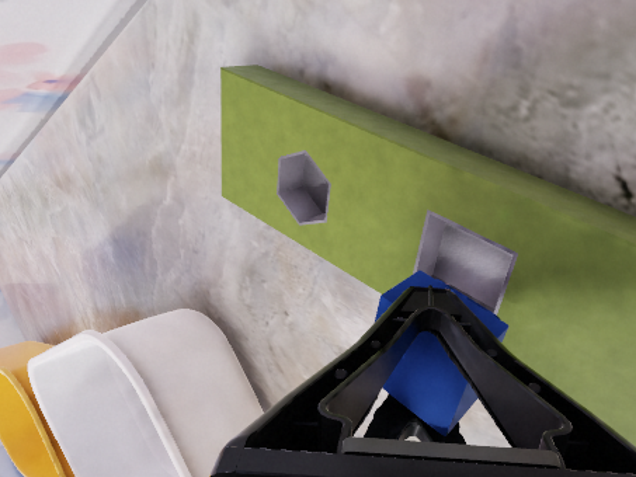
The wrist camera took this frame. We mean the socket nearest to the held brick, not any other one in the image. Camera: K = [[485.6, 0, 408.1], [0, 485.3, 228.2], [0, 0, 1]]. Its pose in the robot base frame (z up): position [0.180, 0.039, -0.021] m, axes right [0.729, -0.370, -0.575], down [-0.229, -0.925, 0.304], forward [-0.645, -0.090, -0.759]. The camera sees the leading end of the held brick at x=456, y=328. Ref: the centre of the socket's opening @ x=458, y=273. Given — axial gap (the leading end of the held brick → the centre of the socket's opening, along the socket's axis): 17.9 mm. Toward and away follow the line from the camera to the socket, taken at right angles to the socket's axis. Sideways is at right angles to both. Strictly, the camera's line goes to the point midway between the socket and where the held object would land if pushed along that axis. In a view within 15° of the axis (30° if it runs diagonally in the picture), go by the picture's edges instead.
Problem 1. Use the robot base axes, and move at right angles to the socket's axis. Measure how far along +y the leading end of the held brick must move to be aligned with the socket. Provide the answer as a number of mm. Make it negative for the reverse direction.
13

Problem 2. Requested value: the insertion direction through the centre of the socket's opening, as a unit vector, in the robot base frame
[0.00, 0.00, -1.00]

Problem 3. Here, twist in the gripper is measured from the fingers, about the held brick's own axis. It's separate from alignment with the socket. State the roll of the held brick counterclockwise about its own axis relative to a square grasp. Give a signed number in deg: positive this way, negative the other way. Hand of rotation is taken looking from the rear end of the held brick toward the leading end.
-8

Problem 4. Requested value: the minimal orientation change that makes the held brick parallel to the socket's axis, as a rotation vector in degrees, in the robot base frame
[0, 1, 0]

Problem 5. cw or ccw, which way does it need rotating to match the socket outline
ccw

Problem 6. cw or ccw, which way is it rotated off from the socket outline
cw

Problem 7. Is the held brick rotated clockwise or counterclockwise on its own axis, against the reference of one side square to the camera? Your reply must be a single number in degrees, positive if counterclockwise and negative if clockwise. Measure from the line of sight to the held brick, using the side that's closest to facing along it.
21

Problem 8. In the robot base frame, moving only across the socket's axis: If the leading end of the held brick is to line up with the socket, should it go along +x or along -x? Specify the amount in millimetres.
-x, 5 mm

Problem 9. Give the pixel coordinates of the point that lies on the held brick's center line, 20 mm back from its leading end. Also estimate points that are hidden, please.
x=420, y=360

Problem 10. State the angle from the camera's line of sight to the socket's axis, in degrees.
38 degrees

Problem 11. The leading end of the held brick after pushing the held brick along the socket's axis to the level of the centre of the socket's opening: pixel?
x=482, y=304

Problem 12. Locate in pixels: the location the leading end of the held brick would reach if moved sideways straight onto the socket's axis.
x=430, y=294

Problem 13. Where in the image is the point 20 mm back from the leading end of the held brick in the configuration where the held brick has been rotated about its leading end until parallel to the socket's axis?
x=421, y=360
